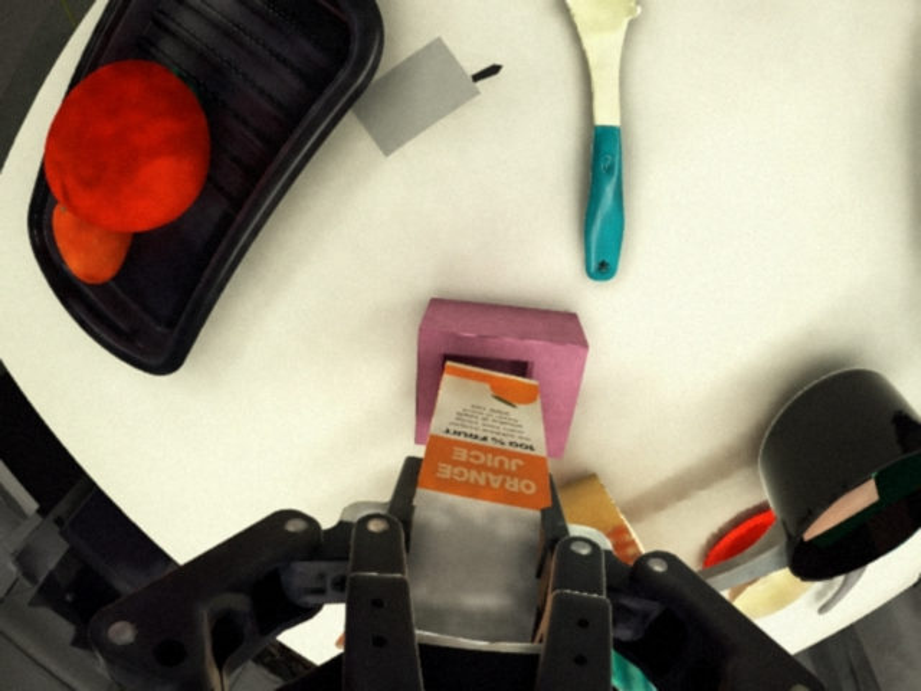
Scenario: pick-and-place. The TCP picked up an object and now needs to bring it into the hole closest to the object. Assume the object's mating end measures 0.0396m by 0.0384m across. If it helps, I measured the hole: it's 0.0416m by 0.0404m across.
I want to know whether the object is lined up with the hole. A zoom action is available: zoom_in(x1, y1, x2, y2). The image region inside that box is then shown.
zoom_in(240, 231, 700, 691)
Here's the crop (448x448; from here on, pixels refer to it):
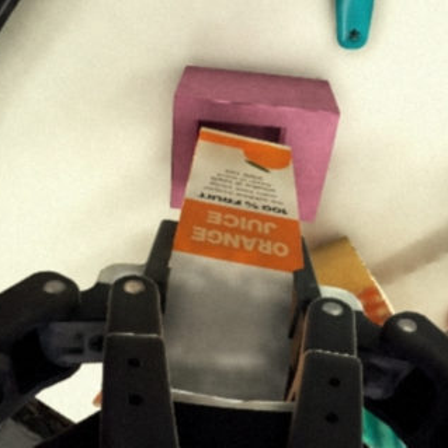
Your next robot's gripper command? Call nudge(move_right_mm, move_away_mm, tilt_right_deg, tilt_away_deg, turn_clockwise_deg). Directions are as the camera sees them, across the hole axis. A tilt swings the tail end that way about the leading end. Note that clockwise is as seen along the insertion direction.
nudge(0.0, 0.2, 0, 0, -8)
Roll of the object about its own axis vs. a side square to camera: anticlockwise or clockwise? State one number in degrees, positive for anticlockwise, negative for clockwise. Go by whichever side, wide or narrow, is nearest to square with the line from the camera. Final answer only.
-10
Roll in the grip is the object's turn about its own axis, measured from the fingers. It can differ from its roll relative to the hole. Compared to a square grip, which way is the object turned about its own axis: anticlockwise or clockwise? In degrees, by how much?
clockwise, 6°
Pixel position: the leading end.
x=234, y=174
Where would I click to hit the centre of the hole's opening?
x=235, y=163
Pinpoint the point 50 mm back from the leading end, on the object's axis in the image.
x=227, y=256
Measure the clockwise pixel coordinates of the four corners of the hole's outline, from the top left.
x=193, y=118, x=287, y=127, x=273, y=203, x=189, y=194
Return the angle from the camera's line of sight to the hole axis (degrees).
33°
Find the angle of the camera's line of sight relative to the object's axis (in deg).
35°
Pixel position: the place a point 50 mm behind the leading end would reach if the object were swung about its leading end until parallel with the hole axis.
x=227, y=255
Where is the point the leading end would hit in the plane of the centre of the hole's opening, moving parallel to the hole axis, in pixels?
x=235, y=163
